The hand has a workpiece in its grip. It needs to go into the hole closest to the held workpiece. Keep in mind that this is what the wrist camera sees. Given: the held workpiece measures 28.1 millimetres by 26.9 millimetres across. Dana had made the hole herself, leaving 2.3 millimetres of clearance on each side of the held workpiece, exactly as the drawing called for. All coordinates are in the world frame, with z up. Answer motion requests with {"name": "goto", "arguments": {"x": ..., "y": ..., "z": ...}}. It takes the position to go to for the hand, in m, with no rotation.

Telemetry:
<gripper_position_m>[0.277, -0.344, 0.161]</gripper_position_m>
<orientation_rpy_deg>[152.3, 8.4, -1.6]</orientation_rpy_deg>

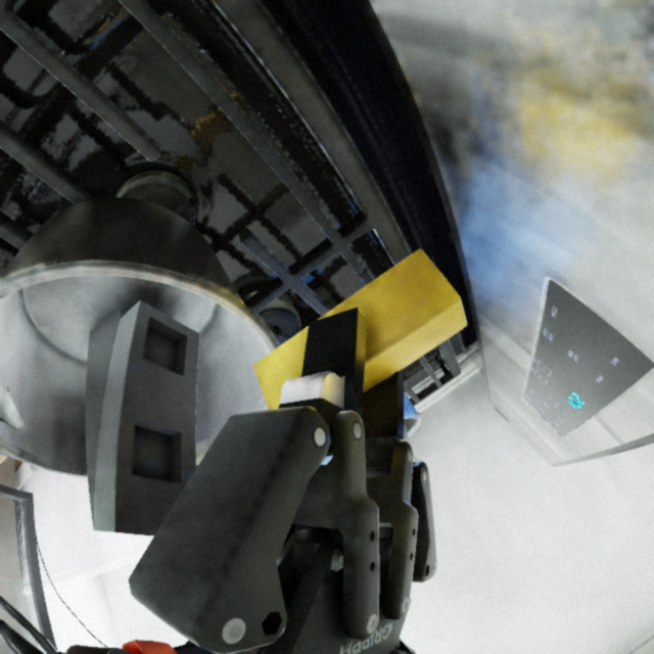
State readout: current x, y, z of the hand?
[0.277, -0.344, 0.161]
